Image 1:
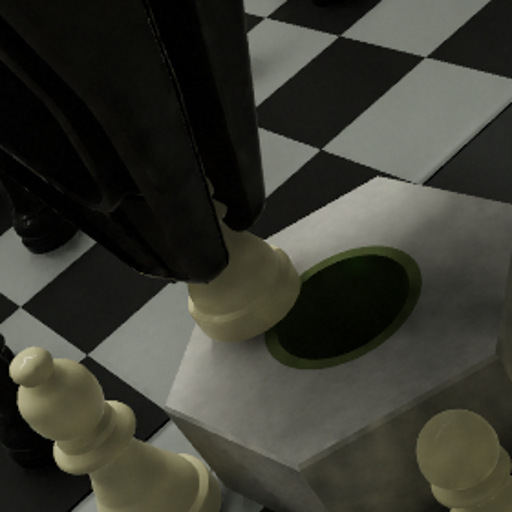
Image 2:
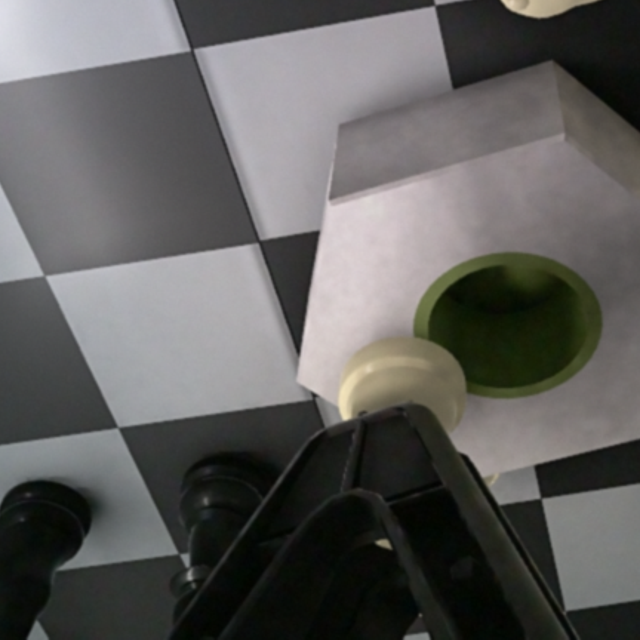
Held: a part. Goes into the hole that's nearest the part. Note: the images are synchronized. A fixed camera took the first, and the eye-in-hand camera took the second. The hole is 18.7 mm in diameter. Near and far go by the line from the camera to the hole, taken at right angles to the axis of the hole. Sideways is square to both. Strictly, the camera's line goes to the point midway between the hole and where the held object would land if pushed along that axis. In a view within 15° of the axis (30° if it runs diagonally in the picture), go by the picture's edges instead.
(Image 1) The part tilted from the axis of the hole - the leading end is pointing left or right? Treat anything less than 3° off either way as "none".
none

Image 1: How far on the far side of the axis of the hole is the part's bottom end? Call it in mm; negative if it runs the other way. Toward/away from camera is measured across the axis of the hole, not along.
11.2

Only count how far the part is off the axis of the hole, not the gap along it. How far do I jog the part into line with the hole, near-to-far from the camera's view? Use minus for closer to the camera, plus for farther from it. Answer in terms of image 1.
-11.2 mm

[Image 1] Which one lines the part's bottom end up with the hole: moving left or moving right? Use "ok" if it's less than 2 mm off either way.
right

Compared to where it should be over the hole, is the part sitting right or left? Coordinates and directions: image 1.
left

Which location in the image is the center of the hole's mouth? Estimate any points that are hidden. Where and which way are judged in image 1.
(341, 305)

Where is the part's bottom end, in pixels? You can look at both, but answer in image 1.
(251, 302)

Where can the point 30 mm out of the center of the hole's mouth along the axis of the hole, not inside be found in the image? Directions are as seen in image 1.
(229, 115)

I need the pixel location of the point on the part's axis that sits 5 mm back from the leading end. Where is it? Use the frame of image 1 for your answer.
(233, 276)

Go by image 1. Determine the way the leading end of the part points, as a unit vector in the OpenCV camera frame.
[0.34, 0.62, 0.71]

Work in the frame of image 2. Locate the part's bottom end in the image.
(403, 383)

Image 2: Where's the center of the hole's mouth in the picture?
(508, 328)

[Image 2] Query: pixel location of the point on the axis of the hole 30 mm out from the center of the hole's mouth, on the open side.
(522, 528)

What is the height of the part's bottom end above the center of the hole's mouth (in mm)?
0.0 mm

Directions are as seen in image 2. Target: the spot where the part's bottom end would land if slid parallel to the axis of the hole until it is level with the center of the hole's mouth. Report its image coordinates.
(403, 382)

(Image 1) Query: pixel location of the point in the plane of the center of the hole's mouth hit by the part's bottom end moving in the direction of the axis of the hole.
(251, 303)

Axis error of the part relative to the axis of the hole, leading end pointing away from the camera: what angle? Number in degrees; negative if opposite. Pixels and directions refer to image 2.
0
